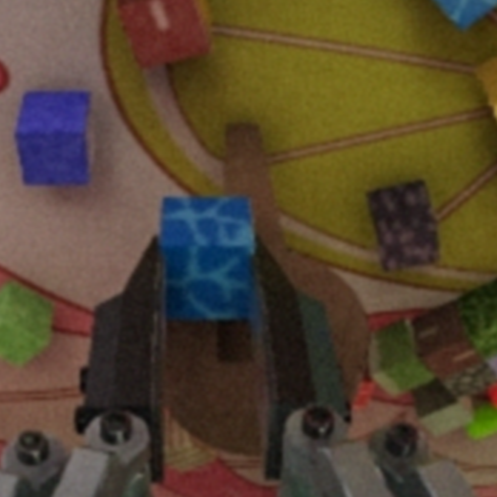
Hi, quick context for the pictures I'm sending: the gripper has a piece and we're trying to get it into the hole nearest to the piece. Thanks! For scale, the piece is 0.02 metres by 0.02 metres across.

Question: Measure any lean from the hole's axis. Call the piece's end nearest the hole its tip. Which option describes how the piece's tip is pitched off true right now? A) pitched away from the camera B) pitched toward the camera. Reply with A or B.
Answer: B
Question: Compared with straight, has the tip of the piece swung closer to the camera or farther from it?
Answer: closer
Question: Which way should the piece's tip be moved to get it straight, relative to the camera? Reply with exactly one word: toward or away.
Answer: away
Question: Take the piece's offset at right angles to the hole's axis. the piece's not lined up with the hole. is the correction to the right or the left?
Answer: to the right
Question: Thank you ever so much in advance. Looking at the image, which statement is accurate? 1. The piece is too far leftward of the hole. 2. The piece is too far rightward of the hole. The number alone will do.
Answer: 1
